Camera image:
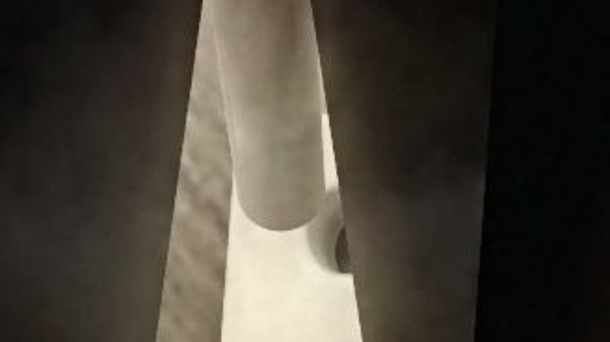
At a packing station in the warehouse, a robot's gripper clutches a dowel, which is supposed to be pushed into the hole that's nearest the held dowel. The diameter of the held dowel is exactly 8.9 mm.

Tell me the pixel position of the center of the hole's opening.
(344, 228)

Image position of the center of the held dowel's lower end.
(281, 191)

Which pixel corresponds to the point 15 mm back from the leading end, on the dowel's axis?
(272, 101)

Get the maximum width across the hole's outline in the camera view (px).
90

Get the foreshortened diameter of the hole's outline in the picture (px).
82

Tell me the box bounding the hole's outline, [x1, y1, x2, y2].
[303, 184, 385, 274]

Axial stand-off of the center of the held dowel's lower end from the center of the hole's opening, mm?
26.8 mm

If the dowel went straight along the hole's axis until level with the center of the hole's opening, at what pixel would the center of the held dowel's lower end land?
(347, 245)

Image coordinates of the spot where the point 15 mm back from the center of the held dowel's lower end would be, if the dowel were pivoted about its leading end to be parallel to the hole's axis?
(231, 152)

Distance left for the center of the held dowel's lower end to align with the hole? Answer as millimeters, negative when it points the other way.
+0.4

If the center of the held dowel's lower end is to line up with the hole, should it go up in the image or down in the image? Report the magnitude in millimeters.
1.9 mm up

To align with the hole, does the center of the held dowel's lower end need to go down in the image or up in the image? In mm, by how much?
1.9 mm up

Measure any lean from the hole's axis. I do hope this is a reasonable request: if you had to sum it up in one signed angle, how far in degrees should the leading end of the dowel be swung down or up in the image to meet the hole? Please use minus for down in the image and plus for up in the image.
+18°

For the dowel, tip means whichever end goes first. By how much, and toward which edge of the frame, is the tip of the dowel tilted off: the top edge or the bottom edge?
18° toward the bottom edge

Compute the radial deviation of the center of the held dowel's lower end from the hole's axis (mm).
2.0
